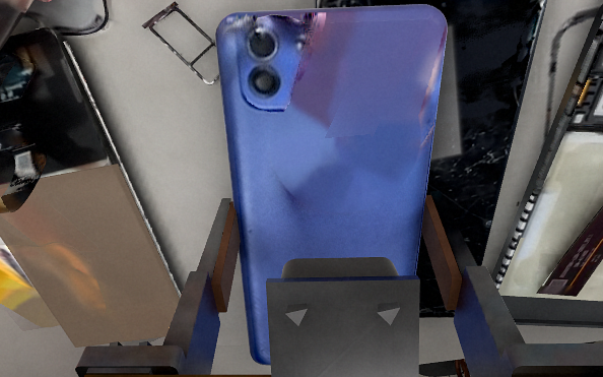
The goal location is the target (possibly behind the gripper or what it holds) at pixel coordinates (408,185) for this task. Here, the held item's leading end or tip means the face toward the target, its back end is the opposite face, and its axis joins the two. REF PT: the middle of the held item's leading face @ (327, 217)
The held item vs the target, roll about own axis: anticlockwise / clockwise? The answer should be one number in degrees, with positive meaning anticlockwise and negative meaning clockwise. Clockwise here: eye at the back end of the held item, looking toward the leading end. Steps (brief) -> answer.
Across its leading end, its midline runs from (237, 218) to (419, 215)
Matched to the target, that would run from (237, 218) to (419, 215)
So it's rolled about 0°
Answer: 0

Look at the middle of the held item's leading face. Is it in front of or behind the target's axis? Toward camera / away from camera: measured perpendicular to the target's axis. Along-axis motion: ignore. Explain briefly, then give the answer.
Leading end at (327, 217), target at (408, 185)
Gap along the axis ≈ 7.5 mm
Pushed straight on, it lands at (326, 207)
Its miss has a component of 4.1 px away from the viewer
Scale that way ≈ 1.98 px/mm
Offset = 4.1 / 1.98 = 2.1 mm
Answer: behind

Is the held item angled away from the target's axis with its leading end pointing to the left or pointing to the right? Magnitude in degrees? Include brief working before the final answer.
Leading end at (327, 217)
10 mm back along its center line: (328, 230)
If it were straight, that would be at (328, 231)
The difference has a component of 0.3 px to the right
At about 2.51 px/mm, that's 0.3 / 2.51 = 0.1 mm
Its back end leans asin(0.1 / 10) = 1° that way, so its leading end points to the left
Answer: 1° left

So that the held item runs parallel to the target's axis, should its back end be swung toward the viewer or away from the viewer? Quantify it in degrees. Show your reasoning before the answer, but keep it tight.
Leading end at (327, 217)
10 mm back along its center line: (328, 230)
If it were straight, that would be at (328, 231)
The difference has a component of 1.3 px toward the viewer
At about 2.03 px/mm, that's 1.3 / 2.03 = 0.6 mm
Its back end leans asin(0.6 / 10) = 3° that way, so its leading end points away from the viewer
Answer: 3° away

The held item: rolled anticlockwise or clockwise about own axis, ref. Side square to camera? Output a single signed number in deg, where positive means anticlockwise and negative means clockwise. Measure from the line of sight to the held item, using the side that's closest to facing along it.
-4

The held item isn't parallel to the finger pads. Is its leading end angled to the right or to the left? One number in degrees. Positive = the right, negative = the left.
-1

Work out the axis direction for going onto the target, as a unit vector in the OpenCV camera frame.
[0.03, -0.55, 0.83]

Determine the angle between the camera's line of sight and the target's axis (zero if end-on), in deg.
34

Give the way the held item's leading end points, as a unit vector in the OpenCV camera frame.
[0.04, -0.50, 0.87]

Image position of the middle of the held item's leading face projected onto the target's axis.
(412, 195)

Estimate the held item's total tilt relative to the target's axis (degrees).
4
